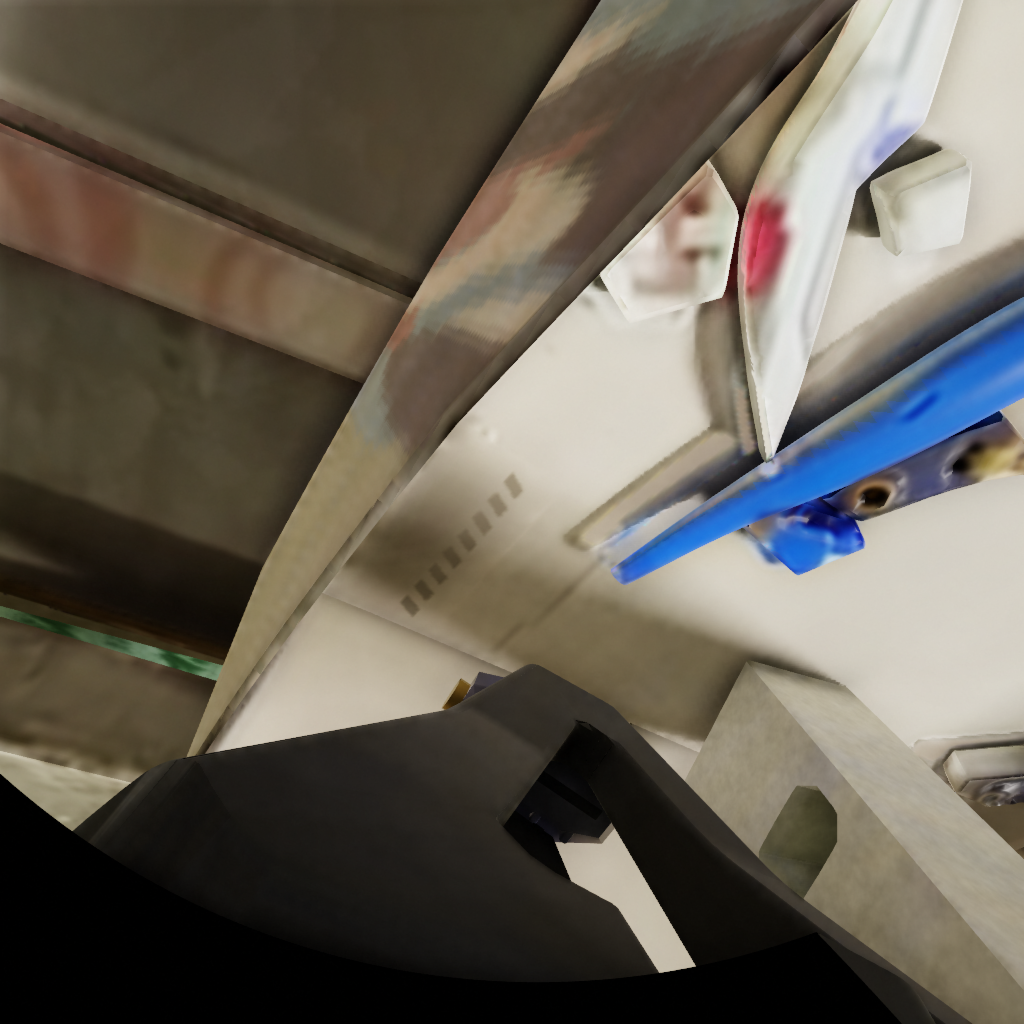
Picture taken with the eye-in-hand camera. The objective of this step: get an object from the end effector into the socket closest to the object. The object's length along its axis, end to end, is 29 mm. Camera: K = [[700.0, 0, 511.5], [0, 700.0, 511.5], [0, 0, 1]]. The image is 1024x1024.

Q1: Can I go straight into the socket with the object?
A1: Not yet. Swing the object's back end 21° toward the bottom of the picture and 7° to the near side, pivoting on its leading end. Move the object 5 mm to the far side. Then slide it straight in.
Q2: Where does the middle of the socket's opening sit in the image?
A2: (795, 846)
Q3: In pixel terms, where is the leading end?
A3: (622, 809)
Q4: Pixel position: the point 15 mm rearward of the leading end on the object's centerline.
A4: (532, 748)
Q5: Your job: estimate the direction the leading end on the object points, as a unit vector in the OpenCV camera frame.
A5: [0.83, 0.56, -0.01]
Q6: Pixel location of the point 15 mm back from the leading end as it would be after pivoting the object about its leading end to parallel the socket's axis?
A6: (522, 788)
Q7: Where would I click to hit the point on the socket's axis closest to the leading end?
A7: (606, 807)
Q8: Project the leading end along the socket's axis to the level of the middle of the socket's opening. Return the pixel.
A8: (818, 850)
